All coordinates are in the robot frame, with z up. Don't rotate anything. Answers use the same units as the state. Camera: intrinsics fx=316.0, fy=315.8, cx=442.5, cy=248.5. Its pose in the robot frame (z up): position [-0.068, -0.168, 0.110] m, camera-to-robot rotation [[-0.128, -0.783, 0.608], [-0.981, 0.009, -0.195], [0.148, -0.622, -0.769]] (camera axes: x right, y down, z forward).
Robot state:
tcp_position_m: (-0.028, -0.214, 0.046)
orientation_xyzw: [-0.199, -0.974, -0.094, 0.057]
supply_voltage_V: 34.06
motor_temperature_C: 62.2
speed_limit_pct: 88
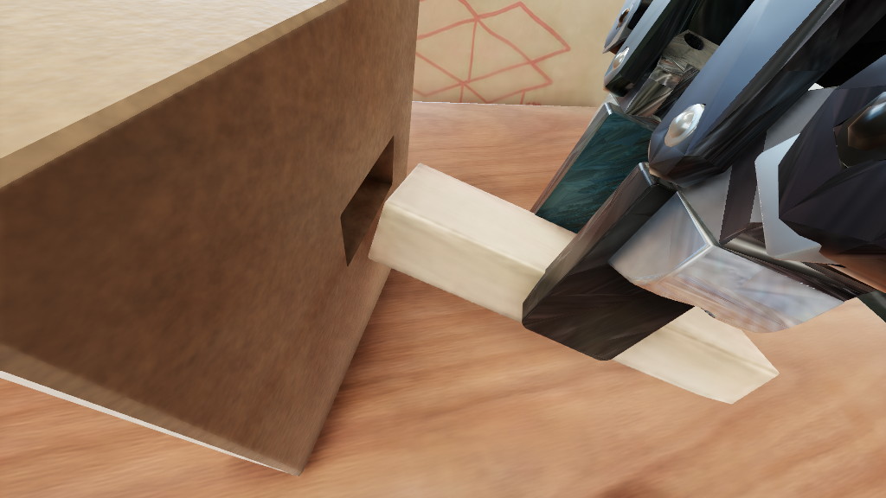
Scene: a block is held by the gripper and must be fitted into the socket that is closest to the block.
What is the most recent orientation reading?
[-0.199, -0.974, -0.094, 0.057]

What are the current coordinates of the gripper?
(-0.028, -0.214, 0.046)

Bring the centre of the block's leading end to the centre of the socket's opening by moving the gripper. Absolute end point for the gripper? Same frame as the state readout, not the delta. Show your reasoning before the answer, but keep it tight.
Now at (-0.028, -0.214, 0.046)
Move by (0.003, 0.006, 0.000)
x: -0.028 + 0.003 = -0.025
y: -0.214 + 0.006 = -0.208
z: 0.046 + 0.000 = 0.046
=> (-0.025, -0.208, 0.046)

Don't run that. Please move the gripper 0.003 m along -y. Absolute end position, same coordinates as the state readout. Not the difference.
(-0.028, -0.217, 0.046)
